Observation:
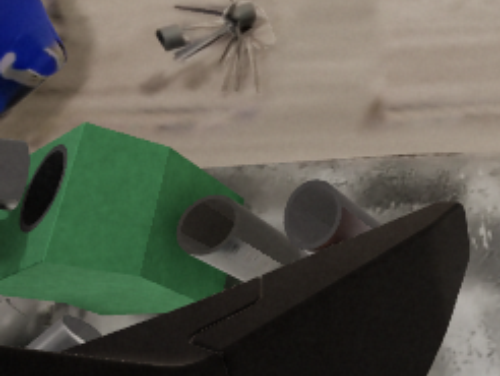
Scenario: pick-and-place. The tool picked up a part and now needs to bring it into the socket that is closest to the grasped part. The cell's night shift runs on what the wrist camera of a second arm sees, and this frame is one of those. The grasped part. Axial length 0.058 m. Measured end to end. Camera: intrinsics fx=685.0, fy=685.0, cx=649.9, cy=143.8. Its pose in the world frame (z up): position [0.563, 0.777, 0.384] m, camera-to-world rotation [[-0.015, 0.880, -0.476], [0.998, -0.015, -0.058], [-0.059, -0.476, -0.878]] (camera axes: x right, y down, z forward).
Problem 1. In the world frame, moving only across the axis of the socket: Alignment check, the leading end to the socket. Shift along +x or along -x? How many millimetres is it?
+x, 2.9 mm
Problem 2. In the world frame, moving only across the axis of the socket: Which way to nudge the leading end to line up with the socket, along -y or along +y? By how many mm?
Hard to tell from this view: probably between 9.0 mm -y and 2.0 mm +y. I'd look again from closer, or from another side.
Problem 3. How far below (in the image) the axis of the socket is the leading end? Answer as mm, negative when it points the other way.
-3.0
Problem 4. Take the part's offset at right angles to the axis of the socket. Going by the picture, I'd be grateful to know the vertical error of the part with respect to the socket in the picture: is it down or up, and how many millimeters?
Up, 3.0 mm
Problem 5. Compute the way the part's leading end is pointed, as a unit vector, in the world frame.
[-0.29, 0.50, -0.82]
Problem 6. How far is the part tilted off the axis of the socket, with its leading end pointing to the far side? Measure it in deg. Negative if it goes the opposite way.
-0.3
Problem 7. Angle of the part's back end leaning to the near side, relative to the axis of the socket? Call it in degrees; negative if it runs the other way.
-0.3
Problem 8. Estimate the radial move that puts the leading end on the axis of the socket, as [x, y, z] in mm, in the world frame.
[2.9, -0.6, -0.7]
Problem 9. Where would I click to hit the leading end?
(17, 175)
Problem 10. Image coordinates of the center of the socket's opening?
(43, 187)
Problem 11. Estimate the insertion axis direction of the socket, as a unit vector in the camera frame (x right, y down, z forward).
[0.52, 0.32, 0.79]
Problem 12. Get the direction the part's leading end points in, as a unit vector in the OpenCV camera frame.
[0.55, 0.13, 0.82]
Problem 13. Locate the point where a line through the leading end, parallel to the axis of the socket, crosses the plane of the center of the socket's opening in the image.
(45, 181)
